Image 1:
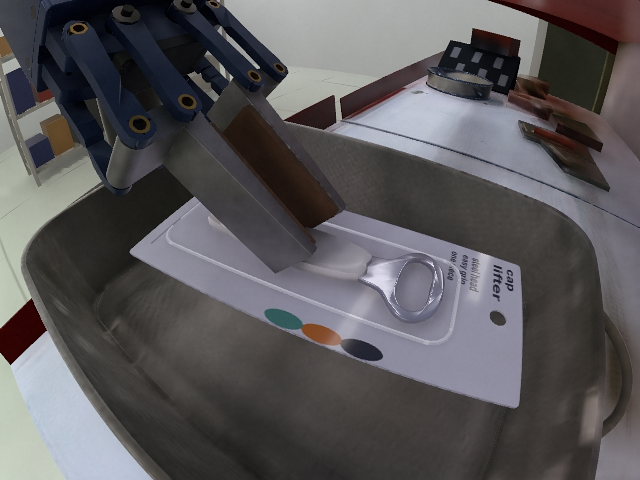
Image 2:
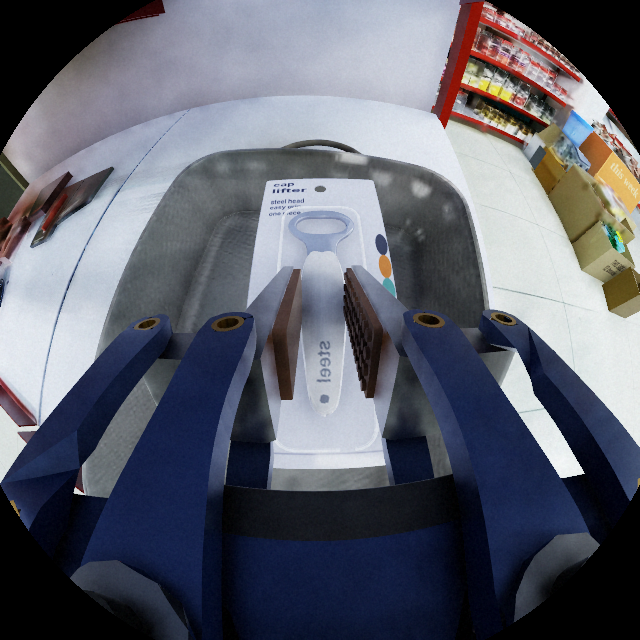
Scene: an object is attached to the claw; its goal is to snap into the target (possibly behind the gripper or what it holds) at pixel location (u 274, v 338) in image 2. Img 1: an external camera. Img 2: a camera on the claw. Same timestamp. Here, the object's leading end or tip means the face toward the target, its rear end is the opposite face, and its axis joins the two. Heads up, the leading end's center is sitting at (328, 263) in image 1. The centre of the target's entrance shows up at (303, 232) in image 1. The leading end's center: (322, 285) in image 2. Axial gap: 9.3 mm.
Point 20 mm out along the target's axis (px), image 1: (302, 197)
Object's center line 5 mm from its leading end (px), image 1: (329, 254)
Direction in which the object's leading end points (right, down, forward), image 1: [-0.04, 0.75, 0.66]
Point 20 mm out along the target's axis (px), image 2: (265, 325)
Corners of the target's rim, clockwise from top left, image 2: (194, 155), (456, 178), (438, 601), (88, 519)
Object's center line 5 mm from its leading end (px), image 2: (322, 280)
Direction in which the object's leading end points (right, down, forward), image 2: [0.00, 0.35, 0.94]
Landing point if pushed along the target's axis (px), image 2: (322, 294)
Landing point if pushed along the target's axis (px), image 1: (327, 279)

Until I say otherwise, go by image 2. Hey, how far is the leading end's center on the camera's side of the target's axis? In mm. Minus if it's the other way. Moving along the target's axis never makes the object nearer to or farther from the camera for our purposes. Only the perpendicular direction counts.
-16.8

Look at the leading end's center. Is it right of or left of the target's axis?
Right

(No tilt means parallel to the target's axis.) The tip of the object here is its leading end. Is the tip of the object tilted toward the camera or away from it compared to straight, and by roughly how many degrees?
Toward the camera, 1.6°

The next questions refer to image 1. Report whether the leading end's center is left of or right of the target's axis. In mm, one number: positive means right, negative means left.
10.7

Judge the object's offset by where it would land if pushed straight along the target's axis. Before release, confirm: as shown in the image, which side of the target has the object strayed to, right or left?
Right
